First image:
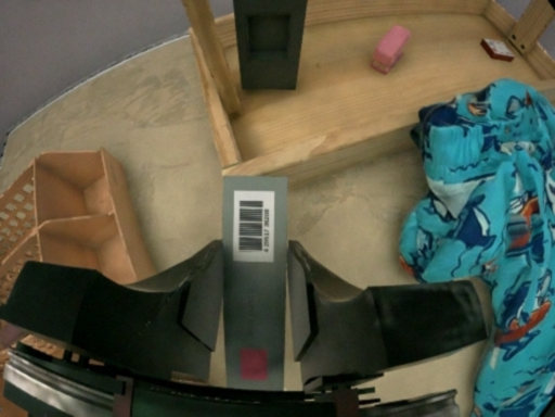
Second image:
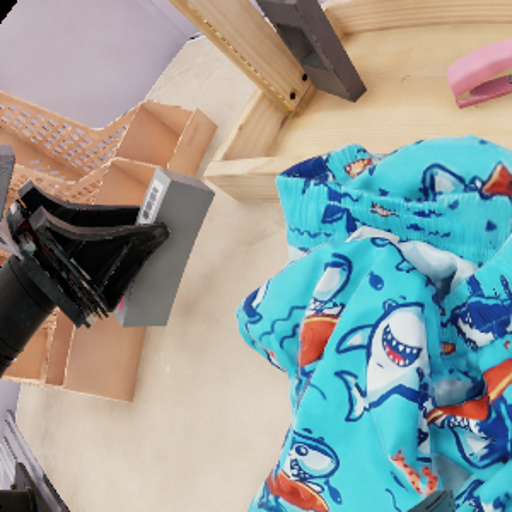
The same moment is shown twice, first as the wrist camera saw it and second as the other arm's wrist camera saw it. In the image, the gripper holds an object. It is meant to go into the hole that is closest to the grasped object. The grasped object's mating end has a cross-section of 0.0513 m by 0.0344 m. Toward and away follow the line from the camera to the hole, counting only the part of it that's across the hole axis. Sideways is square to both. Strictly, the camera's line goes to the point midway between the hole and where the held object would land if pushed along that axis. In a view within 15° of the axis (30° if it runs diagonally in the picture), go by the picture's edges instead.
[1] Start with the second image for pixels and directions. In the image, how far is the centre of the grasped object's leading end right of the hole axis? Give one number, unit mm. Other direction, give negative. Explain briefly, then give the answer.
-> Leading end at [186, 179], hole at [301, 46]
Gap along the axis ≈ 143.6 mm
Pushed straight in, it lands at [299, 47]
Its miss has a component of 1.6 px left
Scale that way ≈ 1.04 px/mm
Offset = 1.6 / 1.04 = 1.5 mm
Answer: -1.5
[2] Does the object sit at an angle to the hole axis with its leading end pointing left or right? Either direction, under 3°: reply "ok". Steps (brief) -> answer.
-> Leading end at [186, 179]
50 mm back along its center line: [162, 235]
If it were straight, that would be at [152, 232]
The difference has a component of 9.8 px right
At about 1.07 px/mm, that's 9.8 / 1.07 = 9.2 mm
Its back end leans asin(9.2 / 50) = 11° that way, so its leading end points left
Answer: left
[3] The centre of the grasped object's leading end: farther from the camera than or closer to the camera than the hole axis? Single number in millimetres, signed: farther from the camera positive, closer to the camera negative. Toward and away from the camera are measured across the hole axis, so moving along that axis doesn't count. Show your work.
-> The second image: leading end at [186, 179], hole at [301, 46]
The first image: leading end at [257, 183], hole at [268, 38]
Let g be the gap along the axis, d the offset away from the second image's camera, and s the offset to the right in the second image
s ≈ -1.5 mm
In the second image it looks 137.6 mm out along the axis: 0.95 g + 0.32 d = 137.6
In the first image it looks -5.0 mm across the axis (right is positive): -0.83 d + 0.56 s = -5.0
Solving: g = 143.2 mm, d = 5.0 mm
Answer: 5.0
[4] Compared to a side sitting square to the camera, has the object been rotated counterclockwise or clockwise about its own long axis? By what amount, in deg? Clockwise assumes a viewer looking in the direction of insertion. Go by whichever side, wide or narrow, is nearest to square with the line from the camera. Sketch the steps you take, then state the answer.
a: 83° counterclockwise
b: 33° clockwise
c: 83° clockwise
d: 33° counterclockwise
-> Across its leading end, its midline runs from [163, 172] to [208, 186]
Square to the camera, that would run from [161, 169] to [212, 190]
So it's rolled about 33° clockwise
Answer: b
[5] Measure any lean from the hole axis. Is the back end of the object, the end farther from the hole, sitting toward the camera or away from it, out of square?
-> Away from it
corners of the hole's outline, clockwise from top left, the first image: [245, 14], [291, 14], [287, 60], [248, 60]
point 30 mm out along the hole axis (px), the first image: [267, 58]
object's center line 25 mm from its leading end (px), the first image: [256, 223]
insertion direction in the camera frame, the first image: [-0.01, -0.95, 0.30]
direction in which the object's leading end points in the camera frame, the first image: [0.02, -1.00, 0.07]
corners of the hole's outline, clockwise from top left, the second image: [275, 23], [301, 28], [327, 70], [302, 62]
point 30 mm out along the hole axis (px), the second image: [277, 71]
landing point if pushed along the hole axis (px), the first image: [262, 39]
